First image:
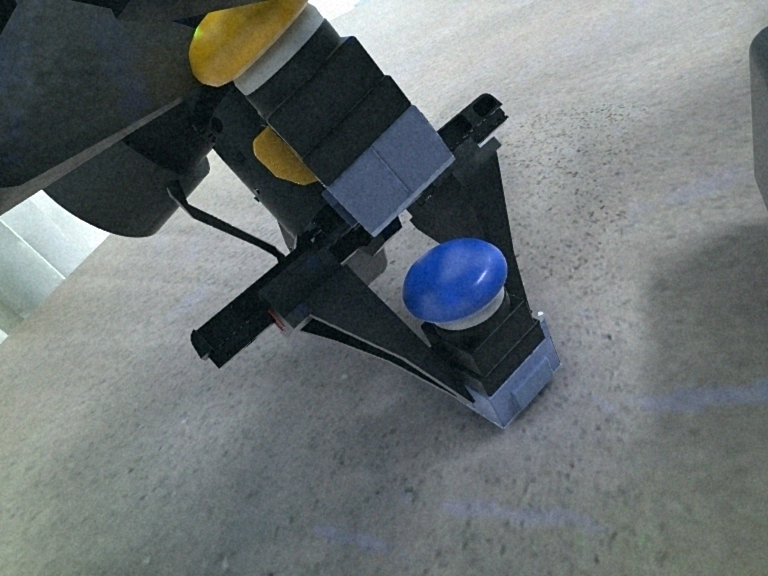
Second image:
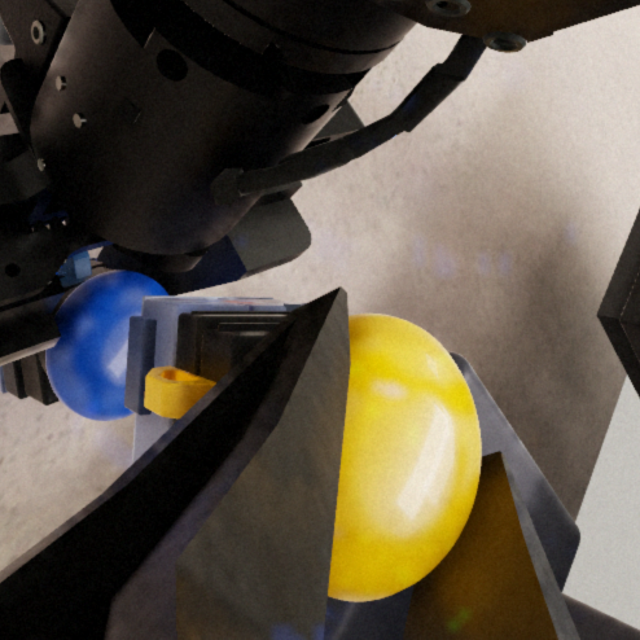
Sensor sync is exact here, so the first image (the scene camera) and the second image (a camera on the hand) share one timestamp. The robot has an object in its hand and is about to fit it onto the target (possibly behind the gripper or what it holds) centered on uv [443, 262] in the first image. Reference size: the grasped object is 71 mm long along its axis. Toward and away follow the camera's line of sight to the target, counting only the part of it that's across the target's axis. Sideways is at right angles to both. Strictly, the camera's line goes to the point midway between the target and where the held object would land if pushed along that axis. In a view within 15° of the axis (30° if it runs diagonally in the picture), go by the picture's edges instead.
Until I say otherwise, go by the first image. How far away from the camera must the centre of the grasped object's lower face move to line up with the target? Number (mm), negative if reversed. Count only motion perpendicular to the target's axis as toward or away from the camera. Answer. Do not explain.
0
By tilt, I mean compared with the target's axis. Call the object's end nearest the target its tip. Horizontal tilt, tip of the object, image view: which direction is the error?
Right
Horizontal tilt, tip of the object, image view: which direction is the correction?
Left
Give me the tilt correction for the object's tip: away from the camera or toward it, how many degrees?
Away from the camera, 3°
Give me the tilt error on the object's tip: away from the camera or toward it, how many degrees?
Toward the camera, 3°
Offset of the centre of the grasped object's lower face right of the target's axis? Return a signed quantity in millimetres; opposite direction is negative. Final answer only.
-4
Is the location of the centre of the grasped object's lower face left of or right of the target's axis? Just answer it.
left
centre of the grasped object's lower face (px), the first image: (391, 187)
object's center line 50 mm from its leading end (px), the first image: (281, 62)
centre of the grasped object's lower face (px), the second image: (199, 383)
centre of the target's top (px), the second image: (132, 351)
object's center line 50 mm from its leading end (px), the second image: (324, 431)
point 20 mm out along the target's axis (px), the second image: (173, 368)
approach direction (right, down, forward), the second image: [-0.65, 0.02, 0.76]
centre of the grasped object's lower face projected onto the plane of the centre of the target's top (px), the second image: (118, 350)
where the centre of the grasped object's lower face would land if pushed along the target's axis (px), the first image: (433, 268)
